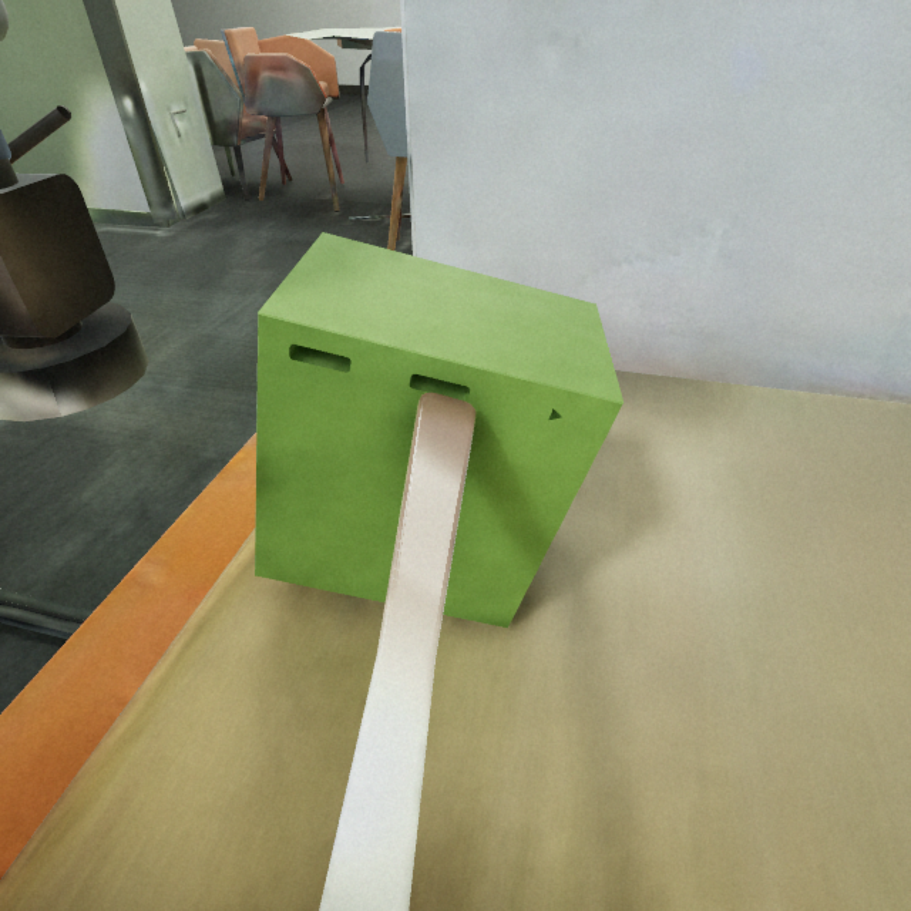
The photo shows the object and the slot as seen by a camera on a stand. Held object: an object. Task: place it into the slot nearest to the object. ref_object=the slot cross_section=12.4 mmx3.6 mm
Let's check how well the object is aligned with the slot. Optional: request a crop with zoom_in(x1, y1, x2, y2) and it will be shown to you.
zoom_in(370, 330, 570, 530)
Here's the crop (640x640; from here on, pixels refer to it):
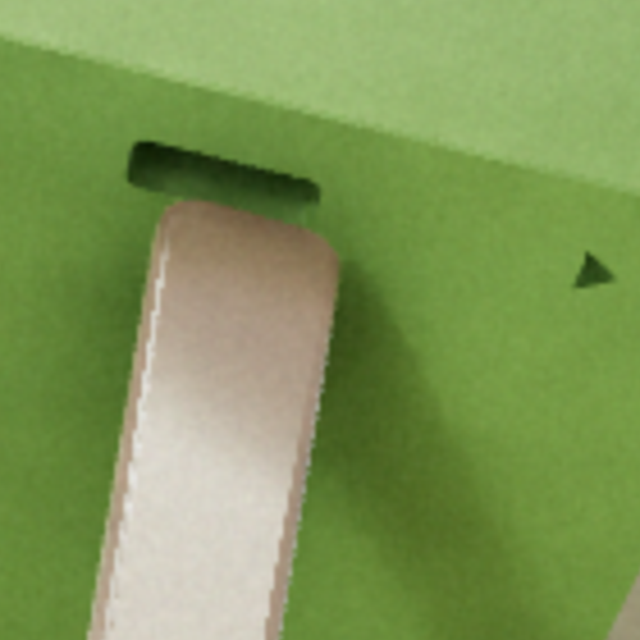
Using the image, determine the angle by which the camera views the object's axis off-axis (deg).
32
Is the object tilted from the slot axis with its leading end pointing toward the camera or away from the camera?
Away
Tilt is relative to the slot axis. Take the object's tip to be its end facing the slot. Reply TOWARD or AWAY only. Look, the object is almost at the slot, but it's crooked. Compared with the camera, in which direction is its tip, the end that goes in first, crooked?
AWAY
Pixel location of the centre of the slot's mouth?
(223, 184)
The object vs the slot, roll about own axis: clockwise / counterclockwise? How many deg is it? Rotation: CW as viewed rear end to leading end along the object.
2 degrees clockwise
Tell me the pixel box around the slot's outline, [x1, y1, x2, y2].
[125, 141, 321, 225]
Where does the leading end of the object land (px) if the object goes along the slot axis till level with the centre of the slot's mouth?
(253, 218)
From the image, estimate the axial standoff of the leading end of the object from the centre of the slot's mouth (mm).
1.2
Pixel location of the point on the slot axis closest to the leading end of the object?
(221, 194)
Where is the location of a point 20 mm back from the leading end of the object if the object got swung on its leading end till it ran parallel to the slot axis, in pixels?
(220, 429)
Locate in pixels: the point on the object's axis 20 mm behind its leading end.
(219, 421)
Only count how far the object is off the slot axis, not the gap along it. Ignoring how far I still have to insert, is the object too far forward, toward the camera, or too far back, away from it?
It's too far back.
